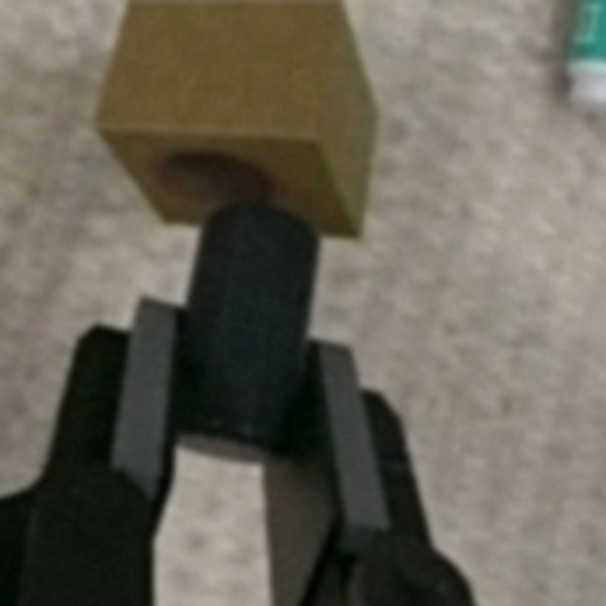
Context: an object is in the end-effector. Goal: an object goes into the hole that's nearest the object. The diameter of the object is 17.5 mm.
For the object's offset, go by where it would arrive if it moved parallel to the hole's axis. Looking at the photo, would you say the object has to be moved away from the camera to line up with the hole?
Yes
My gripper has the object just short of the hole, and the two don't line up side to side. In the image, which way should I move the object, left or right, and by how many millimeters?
Left, 8.0 mm
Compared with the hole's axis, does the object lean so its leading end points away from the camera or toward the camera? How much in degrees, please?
0°
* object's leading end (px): (262, 225)
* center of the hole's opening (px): (216, 179)
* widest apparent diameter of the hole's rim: 121 px
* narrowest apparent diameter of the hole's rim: 49 px
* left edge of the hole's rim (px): (157, 167)
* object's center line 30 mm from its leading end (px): (225, 437)
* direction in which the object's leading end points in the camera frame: [0.20, -0.85, 0.50]
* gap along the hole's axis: 7.7 mm
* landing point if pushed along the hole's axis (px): (271, 176)
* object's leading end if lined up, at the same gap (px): (206, 226)
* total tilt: 1°
